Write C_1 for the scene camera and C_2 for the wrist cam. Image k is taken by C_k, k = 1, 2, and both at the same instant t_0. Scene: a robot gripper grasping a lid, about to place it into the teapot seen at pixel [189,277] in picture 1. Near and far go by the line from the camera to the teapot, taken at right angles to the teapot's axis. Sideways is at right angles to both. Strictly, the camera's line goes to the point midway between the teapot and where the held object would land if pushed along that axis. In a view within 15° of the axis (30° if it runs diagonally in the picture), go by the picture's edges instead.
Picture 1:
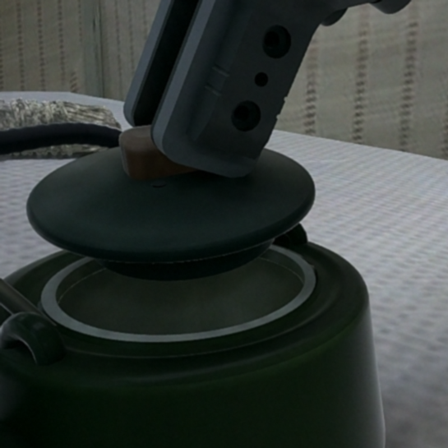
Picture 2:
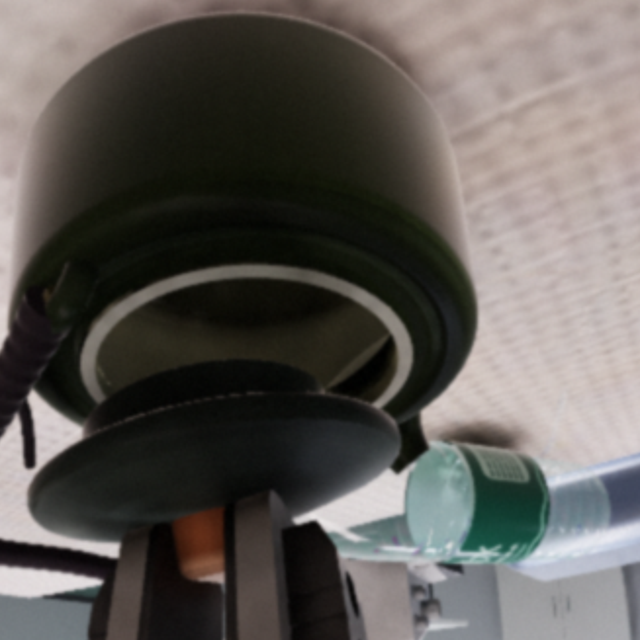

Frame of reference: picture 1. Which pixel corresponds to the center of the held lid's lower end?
(187, 234)
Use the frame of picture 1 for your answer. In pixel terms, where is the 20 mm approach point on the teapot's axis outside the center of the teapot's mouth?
(185, 196)
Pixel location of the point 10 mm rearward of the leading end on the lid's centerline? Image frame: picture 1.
(183, 197)
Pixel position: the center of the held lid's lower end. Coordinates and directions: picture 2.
(204, 422)
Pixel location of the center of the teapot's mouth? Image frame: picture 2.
(247, 380)
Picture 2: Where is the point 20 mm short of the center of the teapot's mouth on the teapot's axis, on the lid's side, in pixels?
(252, 484)
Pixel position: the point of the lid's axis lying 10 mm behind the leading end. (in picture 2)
(214, 476)
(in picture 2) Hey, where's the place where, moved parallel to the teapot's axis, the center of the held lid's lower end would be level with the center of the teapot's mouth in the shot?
(204, 381)
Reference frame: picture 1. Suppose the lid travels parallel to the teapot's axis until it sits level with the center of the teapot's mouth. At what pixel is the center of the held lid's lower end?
(189, 265)
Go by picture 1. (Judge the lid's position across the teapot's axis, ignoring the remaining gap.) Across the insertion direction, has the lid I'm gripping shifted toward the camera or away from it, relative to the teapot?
It has shifted away from the camera.
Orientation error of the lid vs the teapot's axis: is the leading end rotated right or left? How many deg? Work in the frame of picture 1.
3.4 degrees right
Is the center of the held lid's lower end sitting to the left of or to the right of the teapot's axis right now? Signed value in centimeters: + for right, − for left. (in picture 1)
0.0
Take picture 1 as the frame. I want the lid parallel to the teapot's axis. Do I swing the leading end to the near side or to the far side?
near side
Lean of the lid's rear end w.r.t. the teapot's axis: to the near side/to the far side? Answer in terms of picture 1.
near side
